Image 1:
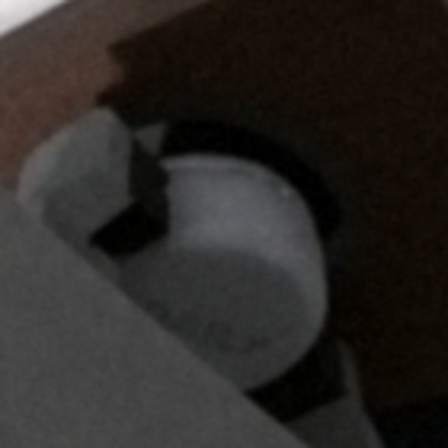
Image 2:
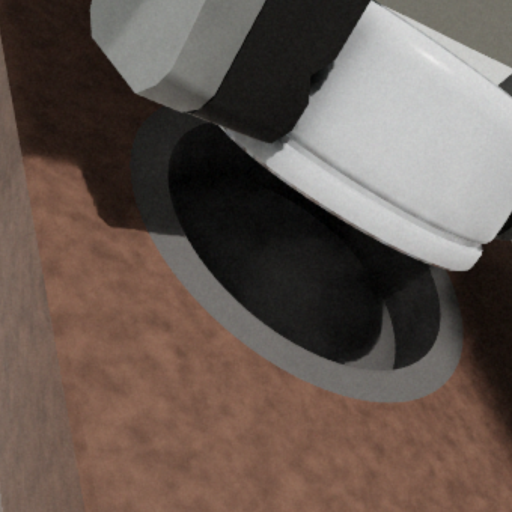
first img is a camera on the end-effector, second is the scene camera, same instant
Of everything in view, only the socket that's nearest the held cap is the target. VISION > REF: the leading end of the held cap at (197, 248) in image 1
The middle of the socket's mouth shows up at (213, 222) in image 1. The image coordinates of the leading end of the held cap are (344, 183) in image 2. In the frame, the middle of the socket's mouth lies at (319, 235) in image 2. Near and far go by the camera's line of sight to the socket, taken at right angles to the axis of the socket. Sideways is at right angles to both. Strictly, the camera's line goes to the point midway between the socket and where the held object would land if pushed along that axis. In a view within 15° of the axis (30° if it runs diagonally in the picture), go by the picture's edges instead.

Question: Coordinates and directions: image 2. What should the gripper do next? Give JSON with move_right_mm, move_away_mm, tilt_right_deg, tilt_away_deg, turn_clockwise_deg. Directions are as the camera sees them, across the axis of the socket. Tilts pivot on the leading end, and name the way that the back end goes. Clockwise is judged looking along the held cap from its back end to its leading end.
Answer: {"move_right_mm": 1.9, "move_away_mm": 1.2, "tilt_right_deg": 8, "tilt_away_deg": -16, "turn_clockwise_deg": 0}
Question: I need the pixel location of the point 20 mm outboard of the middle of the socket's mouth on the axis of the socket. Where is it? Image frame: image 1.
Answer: (186, 302)
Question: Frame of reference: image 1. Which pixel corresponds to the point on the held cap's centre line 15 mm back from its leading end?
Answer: (204, 309)
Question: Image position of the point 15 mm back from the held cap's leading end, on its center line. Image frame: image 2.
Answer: (407, 78)
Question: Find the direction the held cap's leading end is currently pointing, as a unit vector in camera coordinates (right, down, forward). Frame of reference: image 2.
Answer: [-0.52, 0.77, 0.38]
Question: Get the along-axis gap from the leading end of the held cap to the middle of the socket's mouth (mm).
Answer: 9.3 mm
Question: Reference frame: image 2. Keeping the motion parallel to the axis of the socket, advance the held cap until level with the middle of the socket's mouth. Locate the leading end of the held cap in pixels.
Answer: (306, 230)
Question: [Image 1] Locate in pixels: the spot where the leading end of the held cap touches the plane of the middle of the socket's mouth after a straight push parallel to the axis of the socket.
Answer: (209, 213)
